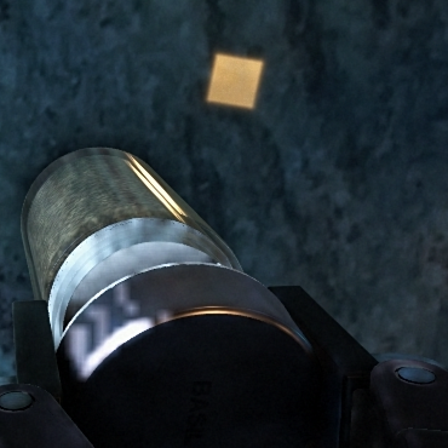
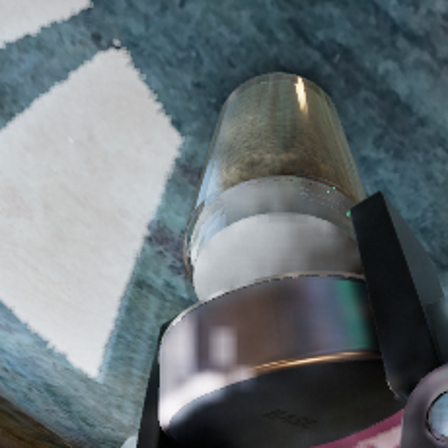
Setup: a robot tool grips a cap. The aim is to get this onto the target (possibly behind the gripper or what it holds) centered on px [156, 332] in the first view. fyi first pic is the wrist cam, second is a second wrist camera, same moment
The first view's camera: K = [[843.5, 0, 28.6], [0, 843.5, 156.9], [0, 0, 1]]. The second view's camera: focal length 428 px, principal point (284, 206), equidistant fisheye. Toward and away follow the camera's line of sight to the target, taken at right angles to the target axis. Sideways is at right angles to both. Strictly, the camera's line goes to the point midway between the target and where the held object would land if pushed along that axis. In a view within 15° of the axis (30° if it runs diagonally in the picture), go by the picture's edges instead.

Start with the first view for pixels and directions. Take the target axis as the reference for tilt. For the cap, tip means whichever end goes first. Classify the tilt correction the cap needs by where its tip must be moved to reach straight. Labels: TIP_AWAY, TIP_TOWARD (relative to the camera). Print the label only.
TIP_AWAY
